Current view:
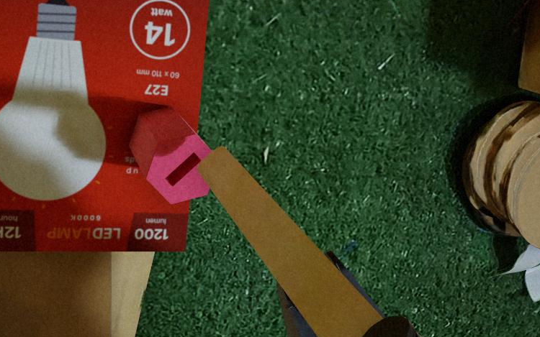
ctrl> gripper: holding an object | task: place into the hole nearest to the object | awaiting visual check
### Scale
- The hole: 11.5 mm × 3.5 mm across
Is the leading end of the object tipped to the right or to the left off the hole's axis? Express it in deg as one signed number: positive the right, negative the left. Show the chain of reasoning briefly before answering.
Leading end at [210, 157]
50 mm back along its center line: [261, 220]
If it were straight, that would be at [259, 216]
The difference has a component of 2.2 px to the right
At about 4.36 px/mm, that's 2.2 / 4.36 = 0.5 mm
Its rear end leans asin(0.5 / 50) = 1° that way, so its leading end points to the left
Answer: -1
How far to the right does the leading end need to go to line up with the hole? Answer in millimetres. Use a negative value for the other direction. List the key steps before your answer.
Leading end at [210, 157], hole at [183, 169]
Gap along the axis ≈ 11.5 mm
Pushed straight in, it lands at [201, 147]
Its miss has a component of 18.9 px to the right
Scale that way ≈ 3.35 px/mm
Offset = 18.9 / 3.35 = 5.6 mm
Answer: -5.6
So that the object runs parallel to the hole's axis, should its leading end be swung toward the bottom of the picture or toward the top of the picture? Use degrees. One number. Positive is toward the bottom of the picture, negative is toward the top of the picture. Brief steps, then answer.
Leading end at [210, 157]
50 mm back along its center line: [261, 220]
If it were straight, that would be at [259, 216]
The difference has a component of 4.5 px toward the bottom of the picture
At about 4.27 px/mm, that's 4.5 / 4.27 = 1.1 mm
Its rear end leans asin(1.1 / 50) = 1° that way, so its leading end points toward the top of the picture
Answer: 1
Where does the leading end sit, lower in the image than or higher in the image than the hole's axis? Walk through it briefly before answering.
Leading end at [210, 157], hole at [183, 169]
Gap along the axis ≈ 11.5 mm
Pushed straight in, it lands at [201, 147]
Its miss has a component of 20.5 px toward the top of the picture
Scale that way ≈ 3.26 px/mm
Offset = 20.5 / 3.26 = 6.3 mm
Answer: higher
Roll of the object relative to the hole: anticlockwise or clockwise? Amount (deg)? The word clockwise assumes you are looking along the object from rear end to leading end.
clockwise, 1°
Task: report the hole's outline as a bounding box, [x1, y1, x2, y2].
[164, 152, 201, 186]
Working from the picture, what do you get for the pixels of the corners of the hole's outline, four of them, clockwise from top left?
[164, 178], [193, 152], [201, 160], [172, 186]
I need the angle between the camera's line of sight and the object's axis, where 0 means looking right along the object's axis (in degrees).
21°
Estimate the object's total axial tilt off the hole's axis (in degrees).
1°
